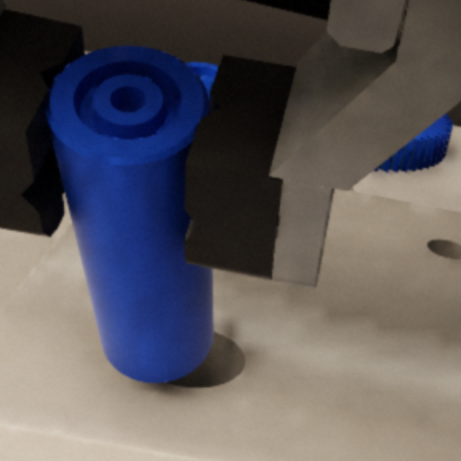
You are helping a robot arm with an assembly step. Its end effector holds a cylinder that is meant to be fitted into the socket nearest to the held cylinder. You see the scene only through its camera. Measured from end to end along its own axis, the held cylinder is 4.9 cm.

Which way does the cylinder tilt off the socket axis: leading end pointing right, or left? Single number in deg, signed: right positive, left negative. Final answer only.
+5.5

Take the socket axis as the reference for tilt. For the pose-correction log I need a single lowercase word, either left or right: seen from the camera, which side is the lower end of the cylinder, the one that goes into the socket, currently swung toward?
right

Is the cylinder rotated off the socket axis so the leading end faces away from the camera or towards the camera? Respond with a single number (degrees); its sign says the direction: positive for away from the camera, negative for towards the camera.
+29.2

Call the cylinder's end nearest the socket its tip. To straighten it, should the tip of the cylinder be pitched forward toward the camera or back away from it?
The tip should be pitched forward toward the camera.

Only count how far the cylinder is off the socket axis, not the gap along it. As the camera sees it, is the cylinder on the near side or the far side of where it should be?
the near side

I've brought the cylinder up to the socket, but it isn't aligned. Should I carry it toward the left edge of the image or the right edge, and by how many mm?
The right edge, 5 mm

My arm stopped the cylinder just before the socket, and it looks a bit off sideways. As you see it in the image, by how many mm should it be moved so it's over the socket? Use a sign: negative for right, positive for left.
-5 mm

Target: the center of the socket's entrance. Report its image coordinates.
[191, 355]

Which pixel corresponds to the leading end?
[158, 334]

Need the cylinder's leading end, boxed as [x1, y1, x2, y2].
[101, 288, 213, 384]

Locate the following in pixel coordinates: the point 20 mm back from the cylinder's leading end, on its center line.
[148, 259]

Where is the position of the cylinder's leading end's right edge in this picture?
[213, 337]

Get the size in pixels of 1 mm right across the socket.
6.5

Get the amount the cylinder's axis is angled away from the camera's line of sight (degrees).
29.1

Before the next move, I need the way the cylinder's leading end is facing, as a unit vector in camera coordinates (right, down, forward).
[-0.13, 0.52, 0.85]

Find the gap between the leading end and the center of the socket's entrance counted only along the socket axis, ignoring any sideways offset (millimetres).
7

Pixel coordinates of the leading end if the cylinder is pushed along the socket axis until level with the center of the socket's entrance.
[154, 374]
